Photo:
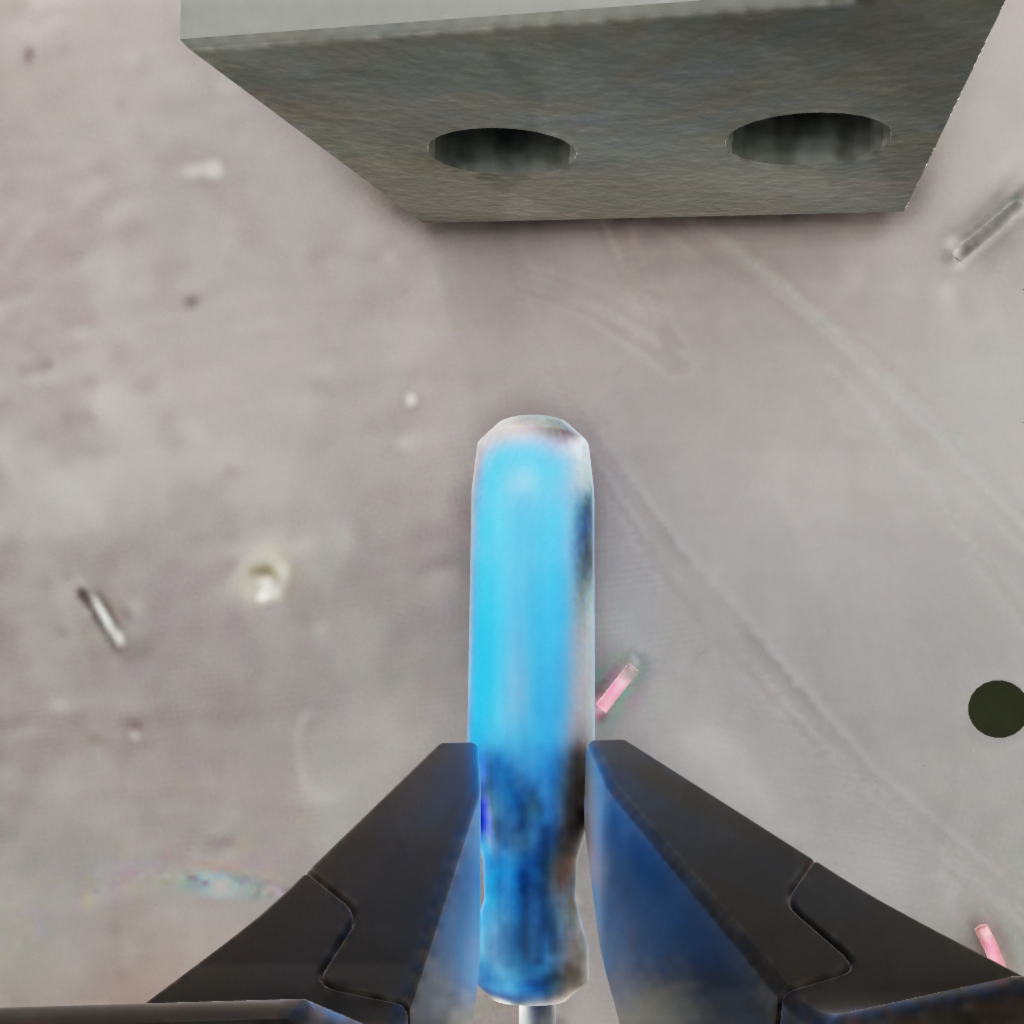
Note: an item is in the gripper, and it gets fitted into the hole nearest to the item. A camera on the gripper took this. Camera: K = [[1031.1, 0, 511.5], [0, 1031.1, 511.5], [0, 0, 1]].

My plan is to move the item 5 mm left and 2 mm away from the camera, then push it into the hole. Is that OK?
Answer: No. Swing the item's back end 17° away from the camera, pivoting on its leading end. Then make that move, and slide it straight in.

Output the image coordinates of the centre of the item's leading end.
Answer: [533, 422]

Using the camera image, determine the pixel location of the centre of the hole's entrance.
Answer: [502, 153]

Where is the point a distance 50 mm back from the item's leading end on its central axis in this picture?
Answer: [530, 852]

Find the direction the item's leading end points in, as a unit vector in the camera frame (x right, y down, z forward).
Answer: [0.01, -0.97, 0.26]

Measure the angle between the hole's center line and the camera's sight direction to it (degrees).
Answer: 73°

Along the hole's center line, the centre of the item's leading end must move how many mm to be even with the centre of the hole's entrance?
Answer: 33 mm

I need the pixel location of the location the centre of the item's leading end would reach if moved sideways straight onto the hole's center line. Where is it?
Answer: [492, 421]

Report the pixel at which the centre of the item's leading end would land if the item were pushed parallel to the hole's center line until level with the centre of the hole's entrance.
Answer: [543, 150]
